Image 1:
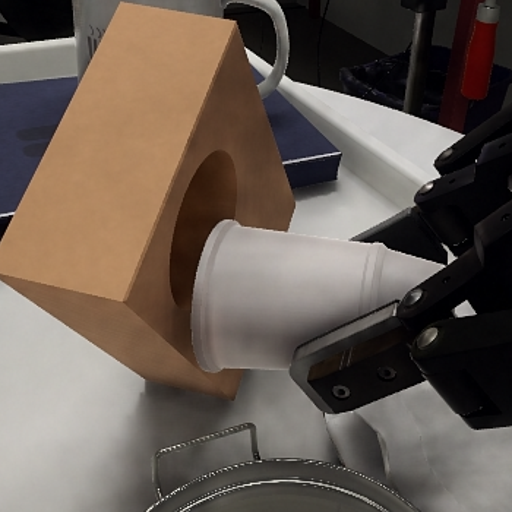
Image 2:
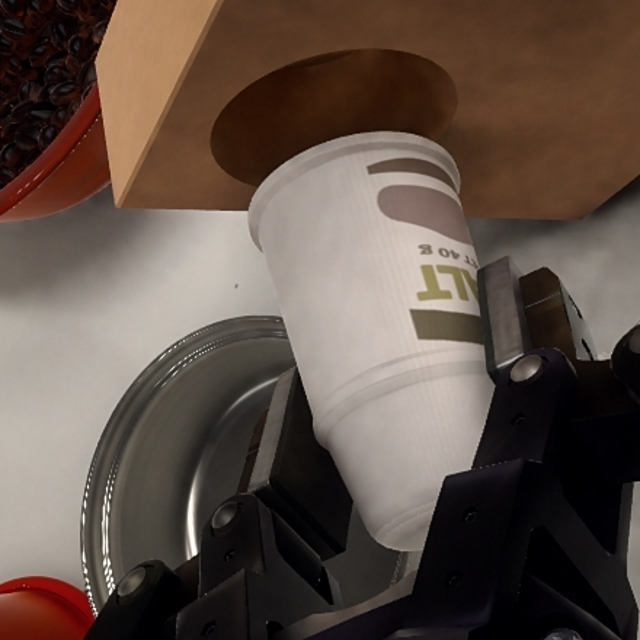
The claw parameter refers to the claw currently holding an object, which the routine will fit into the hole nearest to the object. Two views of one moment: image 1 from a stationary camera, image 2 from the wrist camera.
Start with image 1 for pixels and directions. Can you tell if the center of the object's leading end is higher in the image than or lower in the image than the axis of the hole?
Lower

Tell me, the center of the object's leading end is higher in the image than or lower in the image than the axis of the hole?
Lower

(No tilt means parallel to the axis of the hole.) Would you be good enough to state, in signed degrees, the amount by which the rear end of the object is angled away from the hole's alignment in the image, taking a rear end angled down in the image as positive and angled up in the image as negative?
-7°

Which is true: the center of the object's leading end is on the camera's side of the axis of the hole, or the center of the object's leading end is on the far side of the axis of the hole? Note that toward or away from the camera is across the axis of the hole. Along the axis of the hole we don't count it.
Far side
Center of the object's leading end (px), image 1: (218, 294)
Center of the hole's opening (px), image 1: (206, 229)
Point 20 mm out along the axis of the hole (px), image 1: (268, 242)
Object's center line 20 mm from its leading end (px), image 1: (282, 300)
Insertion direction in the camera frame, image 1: [-0.97, -0.18, 0.14]
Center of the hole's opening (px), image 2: (336, 127)
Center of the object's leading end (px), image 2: (354, 200)
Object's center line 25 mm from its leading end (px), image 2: (384, 300)
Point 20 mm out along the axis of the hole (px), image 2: (359, 216)
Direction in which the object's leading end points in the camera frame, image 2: [-0.27, -0.82, 0.50]
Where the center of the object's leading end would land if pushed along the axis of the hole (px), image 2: (347, 172)
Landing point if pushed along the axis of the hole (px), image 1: (196, 289)
